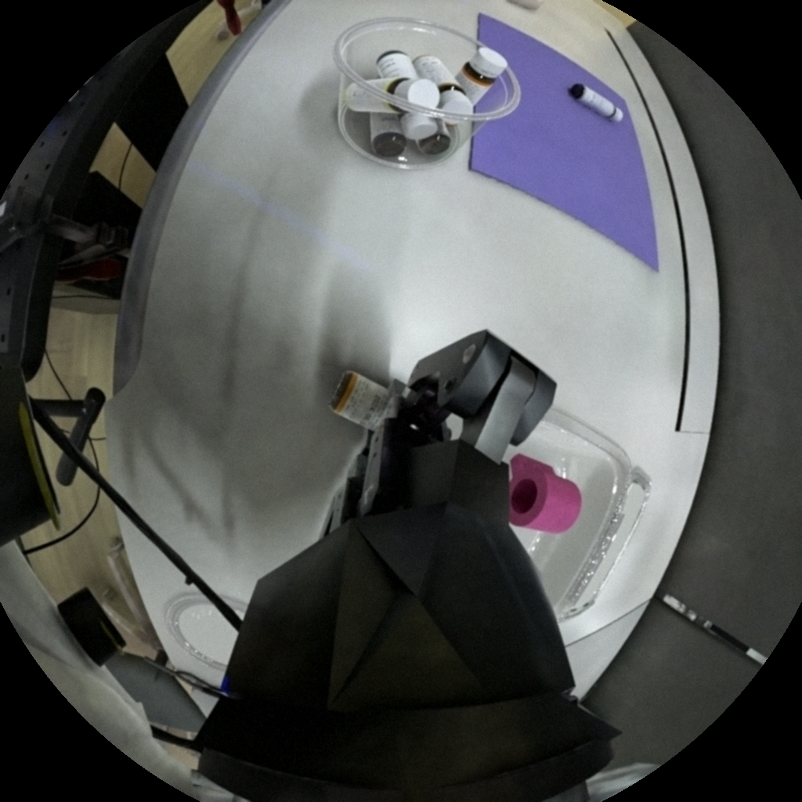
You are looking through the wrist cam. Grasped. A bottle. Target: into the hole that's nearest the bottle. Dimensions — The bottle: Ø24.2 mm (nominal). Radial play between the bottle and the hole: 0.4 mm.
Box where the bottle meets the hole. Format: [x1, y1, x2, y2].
[280, 250, 610, 580]
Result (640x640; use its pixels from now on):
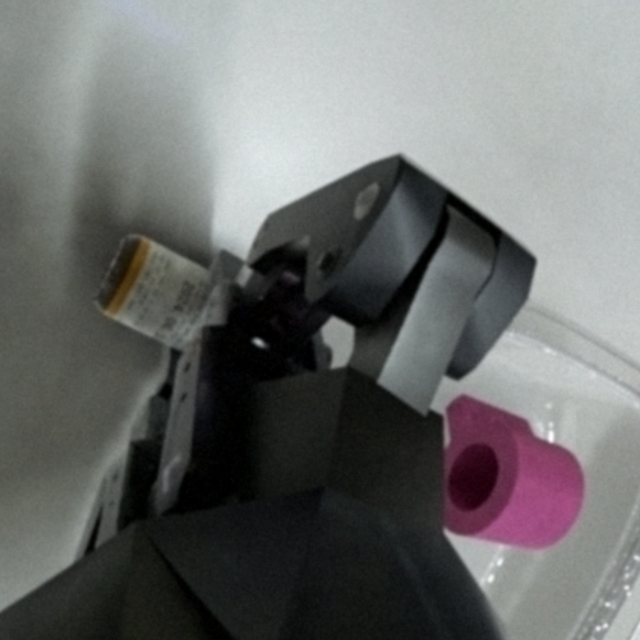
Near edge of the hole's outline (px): (495, 485)
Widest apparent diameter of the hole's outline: 71 px
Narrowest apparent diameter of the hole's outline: 47 px
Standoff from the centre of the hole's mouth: 69 mm
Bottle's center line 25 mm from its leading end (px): (246, 336)

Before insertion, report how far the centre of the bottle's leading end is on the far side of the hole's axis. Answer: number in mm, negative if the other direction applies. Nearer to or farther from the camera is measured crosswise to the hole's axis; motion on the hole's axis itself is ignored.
9

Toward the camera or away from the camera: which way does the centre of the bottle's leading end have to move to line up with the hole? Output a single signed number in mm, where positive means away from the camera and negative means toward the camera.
-9
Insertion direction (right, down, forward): [0.89, 0.37, 0.27]
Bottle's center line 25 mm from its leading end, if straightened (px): (243, 343)

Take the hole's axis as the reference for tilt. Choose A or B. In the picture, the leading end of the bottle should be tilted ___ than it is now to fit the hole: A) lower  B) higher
B
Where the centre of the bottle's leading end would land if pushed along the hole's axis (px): (472, 429)
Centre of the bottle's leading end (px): (314, 370)
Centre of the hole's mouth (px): (472, 476)
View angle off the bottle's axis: 64°

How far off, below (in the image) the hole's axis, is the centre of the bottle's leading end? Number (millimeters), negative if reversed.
-16

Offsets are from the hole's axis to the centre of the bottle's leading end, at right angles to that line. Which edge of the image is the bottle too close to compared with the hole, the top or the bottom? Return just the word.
top
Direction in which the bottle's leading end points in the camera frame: [0.85, 0.44, 0.27]
